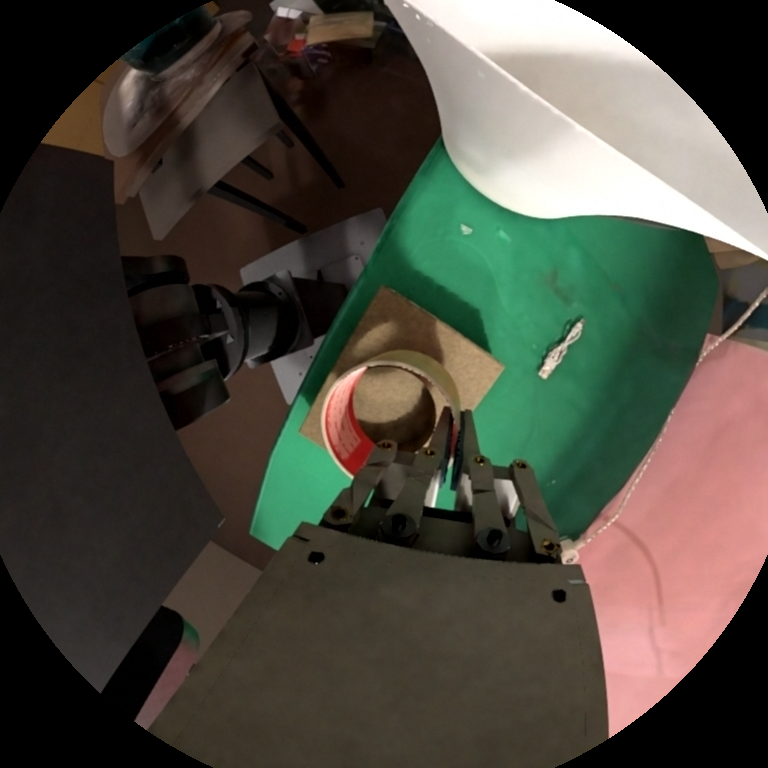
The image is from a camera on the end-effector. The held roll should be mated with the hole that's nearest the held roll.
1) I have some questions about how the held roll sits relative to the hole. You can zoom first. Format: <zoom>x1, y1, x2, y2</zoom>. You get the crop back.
<zoom>250, 230, 510, 490</zoom>
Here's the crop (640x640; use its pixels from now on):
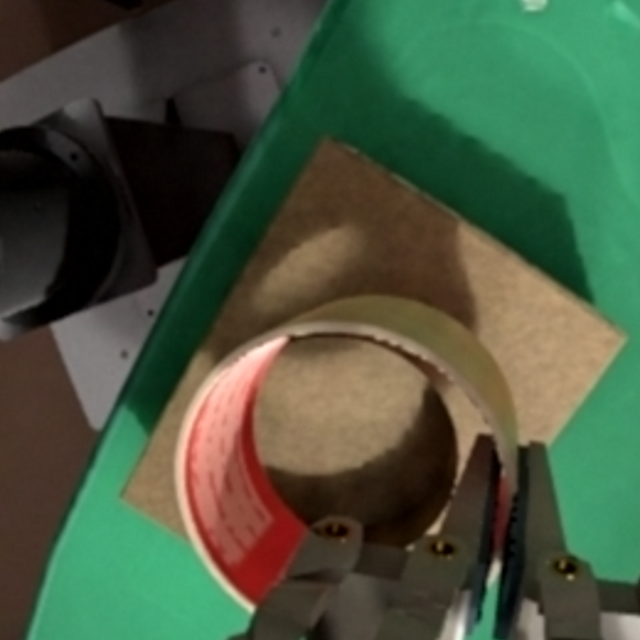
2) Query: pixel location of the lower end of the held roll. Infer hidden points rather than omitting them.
(377, 435)
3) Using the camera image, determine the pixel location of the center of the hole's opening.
(332, 459)
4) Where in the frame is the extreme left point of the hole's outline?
(211, 432)
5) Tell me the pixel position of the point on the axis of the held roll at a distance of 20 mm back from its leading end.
(363, 457)
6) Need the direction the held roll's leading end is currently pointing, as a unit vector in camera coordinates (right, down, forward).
[0.25, -0.22, 0.94]
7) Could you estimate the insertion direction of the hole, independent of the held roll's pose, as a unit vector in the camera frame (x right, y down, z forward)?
[0.11, -0.29, 0.95]
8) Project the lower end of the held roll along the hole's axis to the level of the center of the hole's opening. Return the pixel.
(381, 407)
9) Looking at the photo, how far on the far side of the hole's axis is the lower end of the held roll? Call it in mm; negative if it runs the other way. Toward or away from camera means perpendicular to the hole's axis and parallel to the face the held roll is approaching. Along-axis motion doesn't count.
-21.5
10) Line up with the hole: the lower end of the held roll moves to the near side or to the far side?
far side
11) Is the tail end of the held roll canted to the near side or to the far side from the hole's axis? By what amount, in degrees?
near side, 2°
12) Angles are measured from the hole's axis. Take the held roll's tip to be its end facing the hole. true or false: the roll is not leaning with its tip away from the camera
false
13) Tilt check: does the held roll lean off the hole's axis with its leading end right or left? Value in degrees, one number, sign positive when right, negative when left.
9
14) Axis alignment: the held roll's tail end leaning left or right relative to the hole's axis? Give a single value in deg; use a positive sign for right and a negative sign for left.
-9
